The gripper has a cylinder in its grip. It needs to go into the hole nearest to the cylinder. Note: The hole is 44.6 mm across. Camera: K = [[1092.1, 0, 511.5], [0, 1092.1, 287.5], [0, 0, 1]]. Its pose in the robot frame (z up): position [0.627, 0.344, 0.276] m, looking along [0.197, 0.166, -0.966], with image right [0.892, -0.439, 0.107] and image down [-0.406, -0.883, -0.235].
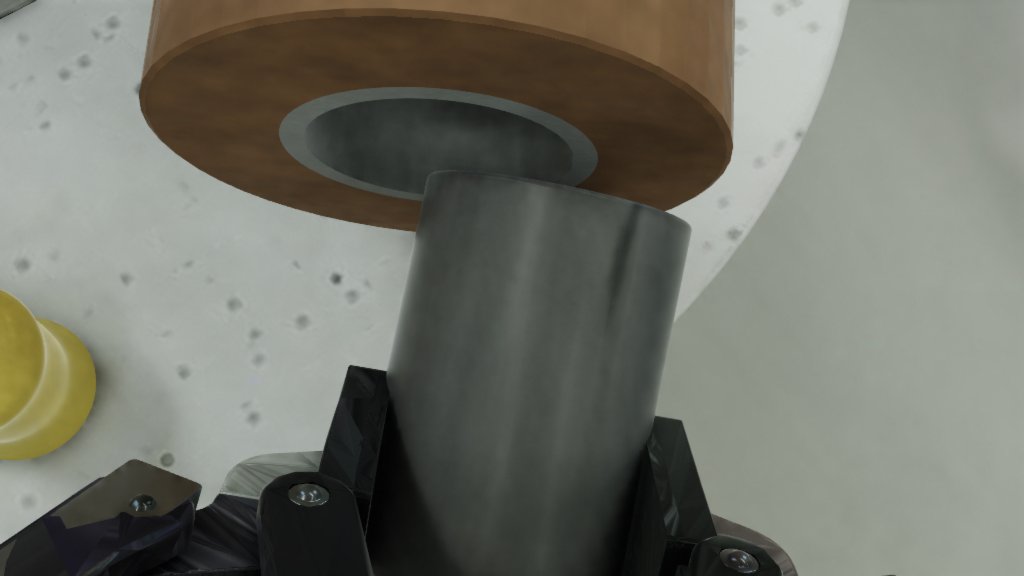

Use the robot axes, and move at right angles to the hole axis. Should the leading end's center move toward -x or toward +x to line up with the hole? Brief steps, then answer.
Move to the right ≈ -20.2 mm, along [0.87, -0.49, 0.07]
Move further from the camera ≈ 2.7 mm, along [0.06, -0.04, -1.00]
x: -20.2 × 0.87 + 2.7 × 0.06 = -17.4 mm
Answer: -x
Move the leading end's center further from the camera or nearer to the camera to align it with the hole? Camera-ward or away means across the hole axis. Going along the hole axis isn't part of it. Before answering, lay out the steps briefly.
Leading end at (559,201), hole at (439,153)
Gap along the axis ≈ 7.7 mm
Pushed straight in, it lands at (562,156)
Its miss has a component of 5.9 px nearer to the camera
Scale that way ≈ 2.18 px/mm
Offset = 5.9 / 2.18 = 2.7 mm
Answer: Further
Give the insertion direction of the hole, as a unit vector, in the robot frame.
[0.50, 0.87, 0.00]
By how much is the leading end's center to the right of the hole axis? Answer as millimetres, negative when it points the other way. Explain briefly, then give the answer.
Leading end at (559,201), hole at (439,153)
Gap along the axis ≈ 7.7 mm
Pushed straight in, it lands at (562,156)
Its miss has a component of 122.5 px to the right
Scale that way ≈ 6.06 px/mm
Offset = 122.5 / 6.06 = 20.2 mm
Answer: 20.2
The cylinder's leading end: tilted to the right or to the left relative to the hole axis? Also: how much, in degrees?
Right, 8°
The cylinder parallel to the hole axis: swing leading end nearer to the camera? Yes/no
No
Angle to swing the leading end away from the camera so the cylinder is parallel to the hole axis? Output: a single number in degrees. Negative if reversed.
13
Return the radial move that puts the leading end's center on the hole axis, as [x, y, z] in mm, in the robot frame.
[-17.3, 9.9, -4.1]
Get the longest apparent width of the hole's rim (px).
269 px
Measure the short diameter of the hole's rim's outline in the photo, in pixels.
96 px
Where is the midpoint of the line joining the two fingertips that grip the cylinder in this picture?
(506,440)
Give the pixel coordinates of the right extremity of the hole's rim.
(573,163)
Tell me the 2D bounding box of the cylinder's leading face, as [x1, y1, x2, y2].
[428, 169, 692, 229]
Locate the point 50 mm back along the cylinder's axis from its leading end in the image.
(498,504)
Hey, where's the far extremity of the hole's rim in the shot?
(443,196)
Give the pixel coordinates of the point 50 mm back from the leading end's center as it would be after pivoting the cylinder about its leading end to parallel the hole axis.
(542,515)
